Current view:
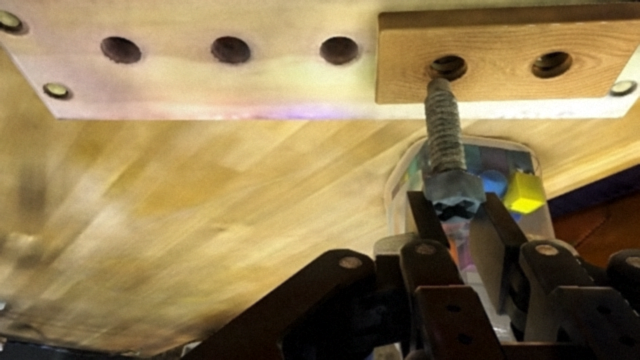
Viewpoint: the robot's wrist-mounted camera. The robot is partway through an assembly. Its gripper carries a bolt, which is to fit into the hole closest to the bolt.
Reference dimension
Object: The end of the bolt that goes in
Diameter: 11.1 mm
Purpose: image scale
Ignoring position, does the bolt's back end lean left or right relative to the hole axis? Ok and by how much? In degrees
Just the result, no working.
left, 0.7°

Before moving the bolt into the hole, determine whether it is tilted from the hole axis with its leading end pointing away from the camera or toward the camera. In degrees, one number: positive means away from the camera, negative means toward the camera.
1.0

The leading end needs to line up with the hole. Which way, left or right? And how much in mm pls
right, 4 mm

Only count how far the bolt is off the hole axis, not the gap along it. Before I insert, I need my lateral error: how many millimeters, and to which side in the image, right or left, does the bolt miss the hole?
4 mm, left

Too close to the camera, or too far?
Too far.

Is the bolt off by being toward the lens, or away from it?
Away from the lens, 2 mm.
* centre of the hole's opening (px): x=447, y=69
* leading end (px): x=438, y=84
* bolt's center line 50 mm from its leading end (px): x=452, y=208
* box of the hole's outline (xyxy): [428, 56, 467, 82]
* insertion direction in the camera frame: [0.01, -0.87, 0.50]
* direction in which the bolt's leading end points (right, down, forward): [0.02, -0.86, 0.51]
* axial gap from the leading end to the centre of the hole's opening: 4 mm
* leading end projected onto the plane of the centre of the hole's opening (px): x=437, y=75
